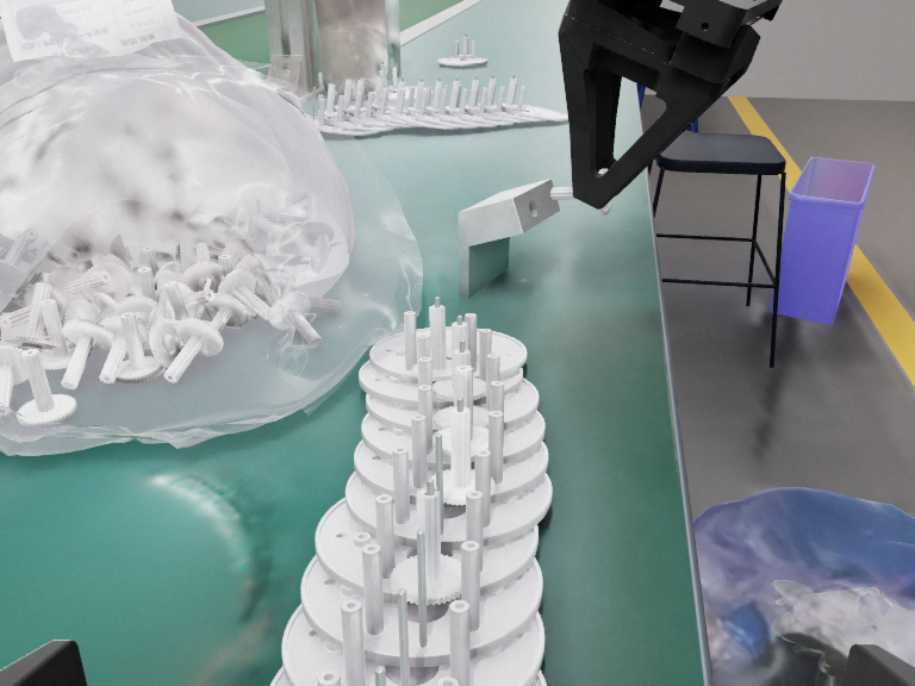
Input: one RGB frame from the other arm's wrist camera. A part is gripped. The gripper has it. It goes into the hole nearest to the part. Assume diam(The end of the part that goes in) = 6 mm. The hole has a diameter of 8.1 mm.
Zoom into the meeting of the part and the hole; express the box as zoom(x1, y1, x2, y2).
zoom(500, 150, 620, 270)
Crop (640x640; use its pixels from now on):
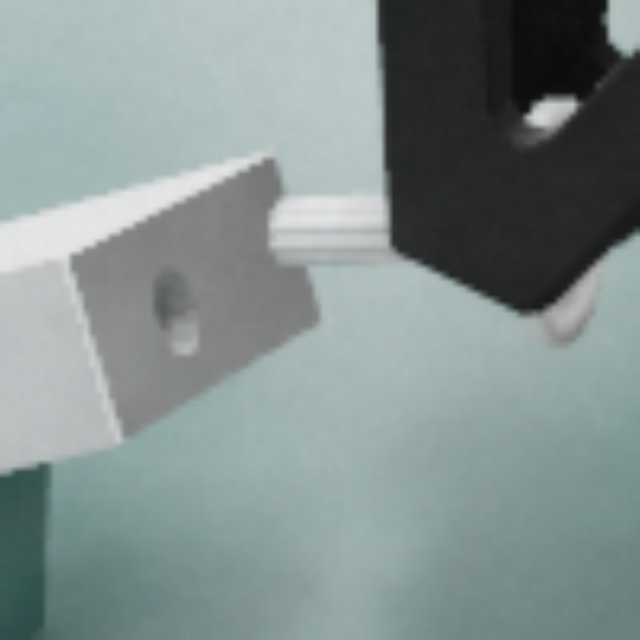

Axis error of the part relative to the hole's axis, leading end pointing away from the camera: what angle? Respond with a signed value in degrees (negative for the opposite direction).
-2

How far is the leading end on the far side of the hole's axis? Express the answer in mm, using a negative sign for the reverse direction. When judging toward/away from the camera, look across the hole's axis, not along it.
0

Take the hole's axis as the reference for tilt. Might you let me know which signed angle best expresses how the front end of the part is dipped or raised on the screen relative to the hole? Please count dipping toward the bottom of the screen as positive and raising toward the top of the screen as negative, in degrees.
-12°

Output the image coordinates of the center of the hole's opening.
[176, 311]

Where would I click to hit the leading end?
[282, 232]

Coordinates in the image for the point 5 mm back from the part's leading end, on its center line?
[335, 230]

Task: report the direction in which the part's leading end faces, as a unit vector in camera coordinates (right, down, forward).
[-0.87, -0.06, 0.49]

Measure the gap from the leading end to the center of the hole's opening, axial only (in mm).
12

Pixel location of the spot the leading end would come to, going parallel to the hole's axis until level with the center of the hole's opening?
[163, 263]
